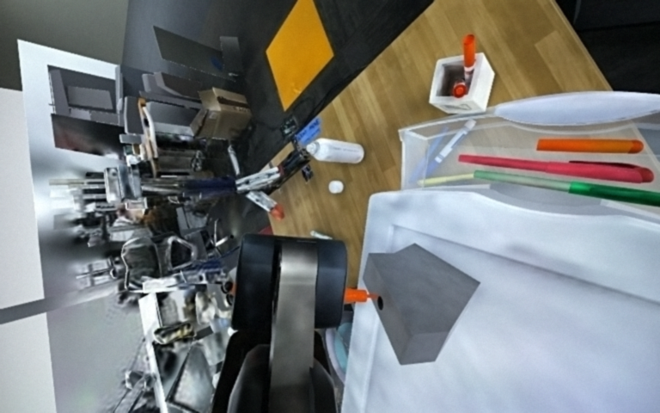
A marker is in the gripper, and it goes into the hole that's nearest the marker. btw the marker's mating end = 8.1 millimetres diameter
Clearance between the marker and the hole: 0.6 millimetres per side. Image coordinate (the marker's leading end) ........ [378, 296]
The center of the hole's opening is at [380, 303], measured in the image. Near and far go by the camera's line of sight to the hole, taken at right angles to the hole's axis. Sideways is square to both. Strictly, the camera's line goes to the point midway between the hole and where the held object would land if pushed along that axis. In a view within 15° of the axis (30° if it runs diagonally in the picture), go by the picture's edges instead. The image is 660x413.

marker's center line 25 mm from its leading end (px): [344, 294]
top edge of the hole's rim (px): [379, 296]
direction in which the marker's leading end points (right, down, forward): [0.98, 0.12, 0.17]
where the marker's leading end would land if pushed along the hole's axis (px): [379, 296]
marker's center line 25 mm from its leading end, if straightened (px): [344, 298]
